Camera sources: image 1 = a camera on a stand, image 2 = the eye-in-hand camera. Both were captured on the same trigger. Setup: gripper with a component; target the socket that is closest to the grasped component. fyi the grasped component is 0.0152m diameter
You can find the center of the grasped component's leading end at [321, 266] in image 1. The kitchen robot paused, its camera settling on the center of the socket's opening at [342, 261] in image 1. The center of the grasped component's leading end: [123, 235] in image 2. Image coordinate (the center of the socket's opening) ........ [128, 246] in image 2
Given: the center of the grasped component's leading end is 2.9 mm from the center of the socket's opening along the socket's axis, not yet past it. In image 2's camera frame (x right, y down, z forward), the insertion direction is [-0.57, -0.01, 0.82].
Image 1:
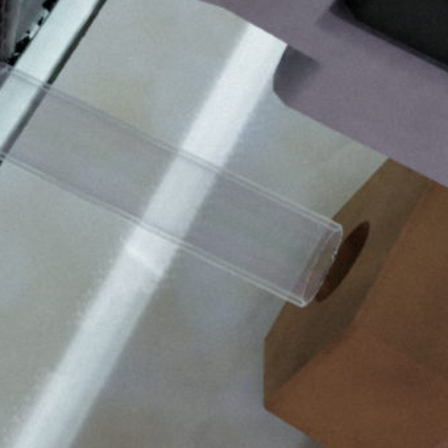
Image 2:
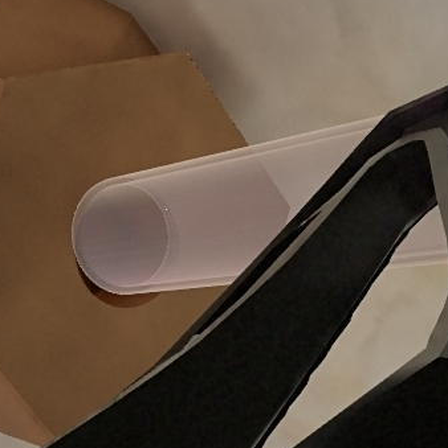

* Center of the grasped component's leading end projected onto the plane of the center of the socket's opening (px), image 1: [335, 275]
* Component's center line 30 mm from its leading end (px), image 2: [260, 213]

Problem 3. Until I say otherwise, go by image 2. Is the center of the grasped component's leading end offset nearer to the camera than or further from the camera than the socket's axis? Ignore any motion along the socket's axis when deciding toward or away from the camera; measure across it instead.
Nearer
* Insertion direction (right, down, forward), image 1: [0.84, 0.54, 0.06]
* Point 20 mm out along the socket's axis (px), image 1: [242, 198]
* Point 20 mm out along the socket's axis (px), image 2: [216, 253]

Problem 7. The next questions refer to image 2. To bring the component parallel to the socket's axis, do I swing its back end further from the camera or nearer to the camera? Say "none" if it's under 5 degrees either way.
none
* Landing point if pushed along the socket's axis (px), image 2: [112, 234]

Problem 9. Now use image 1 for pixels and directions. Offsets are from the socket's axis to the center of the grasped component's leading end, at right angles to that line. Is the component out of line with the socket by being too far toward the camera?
Yes
